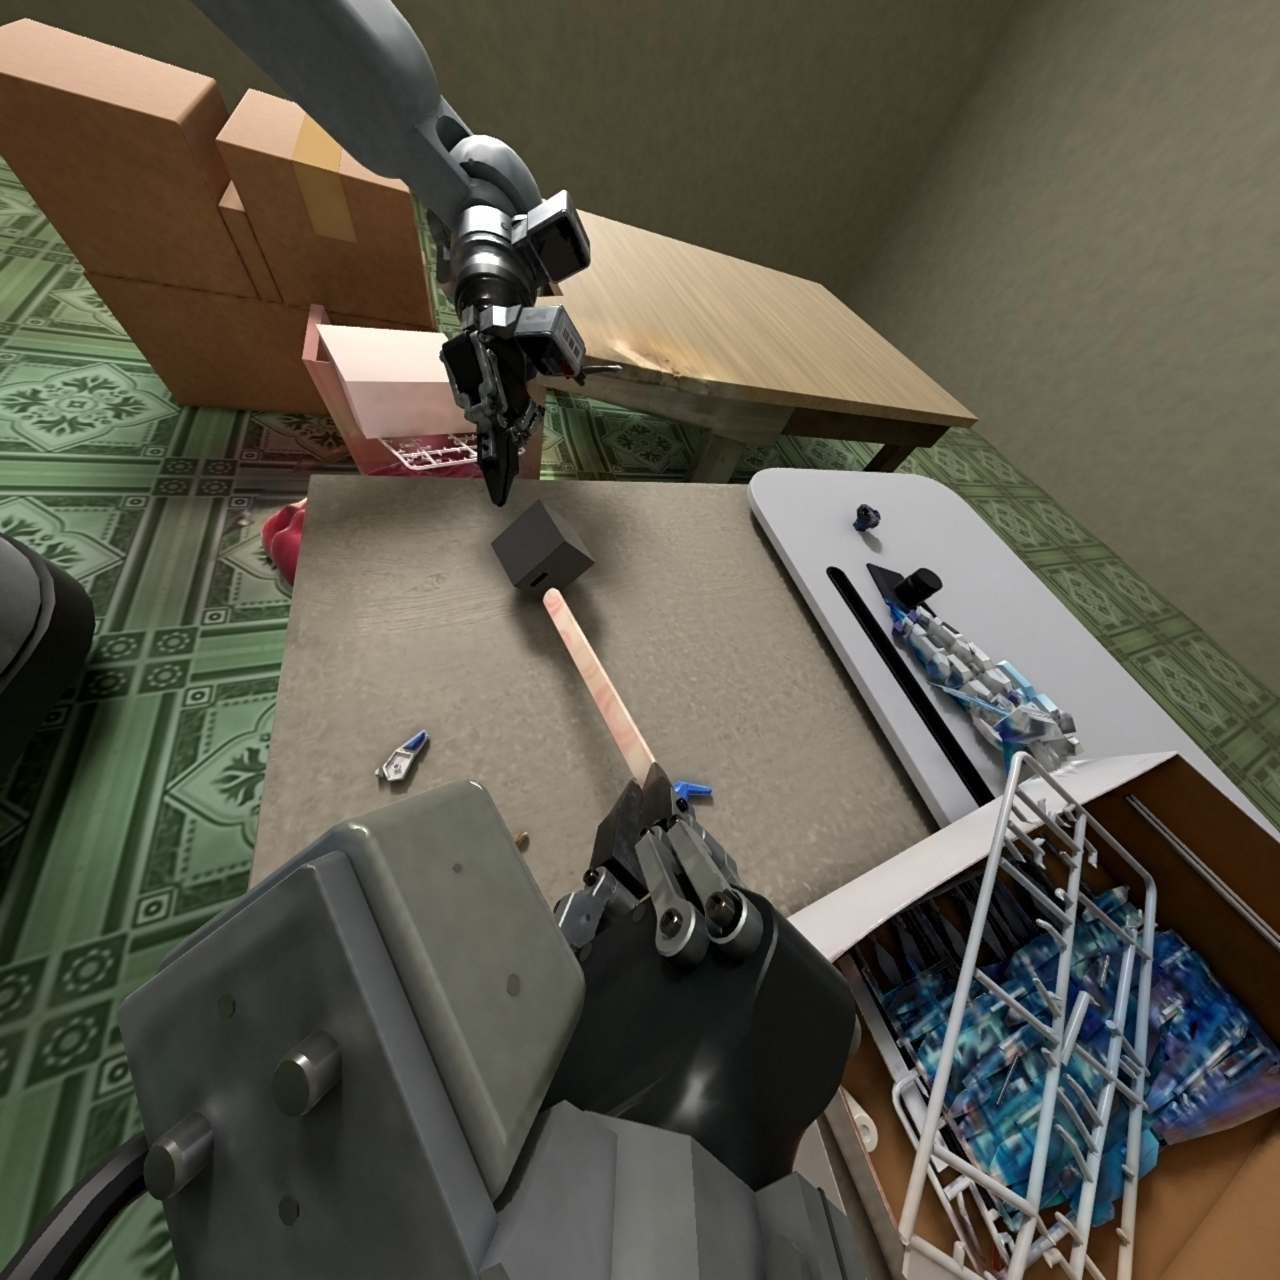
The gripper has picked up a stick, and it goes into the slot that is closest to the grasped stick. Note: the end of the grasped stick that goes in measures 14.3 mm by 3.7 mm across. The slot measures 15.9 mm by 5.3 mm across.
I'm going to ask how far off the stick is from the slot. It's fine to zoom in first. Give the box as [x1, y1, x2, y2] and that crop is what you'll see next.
[480, 530, 600, 650]
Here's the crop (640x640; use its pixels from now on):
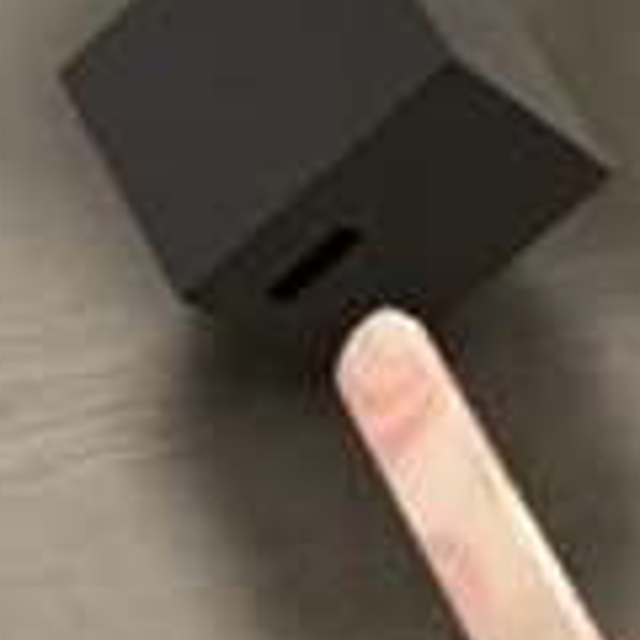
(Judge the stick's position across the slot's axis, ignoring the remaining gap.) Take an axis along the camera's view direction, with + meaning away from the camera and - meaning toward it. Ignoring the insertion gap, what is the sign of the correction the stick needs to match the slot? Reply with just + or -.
+
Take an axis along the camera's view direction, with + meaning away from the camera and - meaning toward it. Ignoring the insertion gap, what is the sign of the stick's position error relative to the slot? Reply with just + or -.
-
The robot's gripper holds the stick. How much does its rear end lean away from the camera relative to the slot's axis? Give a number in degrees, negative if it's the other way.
-15.6
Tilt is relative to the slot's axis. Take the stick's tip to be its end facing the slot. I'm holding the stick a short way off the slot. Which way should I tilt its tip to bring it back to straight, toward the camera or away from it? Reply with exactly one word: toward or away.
toward
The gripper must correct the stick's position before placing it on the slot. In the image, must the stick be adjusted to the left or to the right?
To the left
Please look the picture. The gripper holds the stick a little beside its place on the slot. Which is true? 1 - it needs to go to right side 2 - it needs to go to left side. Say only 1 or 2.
2
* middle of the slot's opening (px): (313, 265)
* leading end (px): (366, 333)
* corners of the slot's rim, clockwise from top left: (262, 294), (342, 225), (364, 237), (285, 304)
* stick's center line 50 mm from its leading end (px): (497, 574)
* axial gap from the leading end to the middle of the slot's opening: 16.9 mm
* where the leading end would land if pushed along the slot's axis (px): (315, 243)
